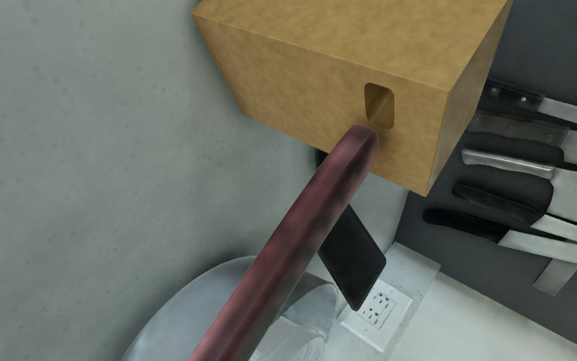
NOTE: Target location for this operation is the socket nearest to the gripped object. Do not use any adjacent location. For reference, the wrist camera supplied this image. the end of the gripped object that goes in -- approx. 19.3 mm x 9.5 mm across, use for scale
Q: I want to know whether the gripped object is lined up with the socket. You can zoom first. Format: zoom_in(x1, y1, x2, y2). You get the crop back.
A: zoom_in(260, 50, 530, 320)
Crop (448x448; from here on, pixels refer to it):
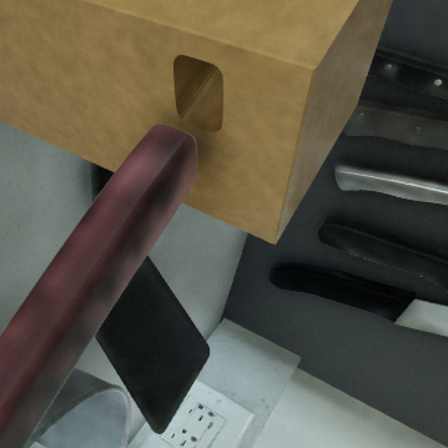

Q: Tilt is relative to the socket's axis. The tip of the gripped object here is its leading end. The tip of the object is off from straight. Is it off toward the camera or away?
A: toward

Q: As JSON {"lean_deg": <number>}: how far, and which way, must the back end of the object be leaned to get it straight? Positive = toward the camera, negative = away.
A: {"lean_deg": 4}

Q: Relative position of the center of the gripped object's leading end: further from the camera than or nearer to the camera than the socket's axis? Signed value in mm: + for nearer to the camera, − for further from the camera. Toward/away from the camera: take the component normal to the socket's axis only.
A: 3

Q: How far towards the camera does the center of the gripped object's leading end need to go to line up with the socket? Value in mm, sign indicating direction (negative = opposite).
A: -3
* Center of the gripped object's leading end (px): (183, 141)
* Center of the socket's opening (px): (198, 95)
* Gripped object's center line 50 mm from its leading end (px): (31, 359)
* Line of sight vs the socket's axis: 55 degrees
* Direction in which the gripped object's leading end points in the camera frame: [0.58, -0.79, 0.22]
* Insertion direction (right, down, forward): [0.57, -0.77, 0.30]
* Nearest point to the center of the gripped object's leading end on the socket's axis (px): (166, 140)
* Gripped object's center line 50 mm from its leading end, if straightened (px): (33, 358)
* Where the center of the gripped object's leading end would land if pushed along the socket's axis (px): (215, 94)
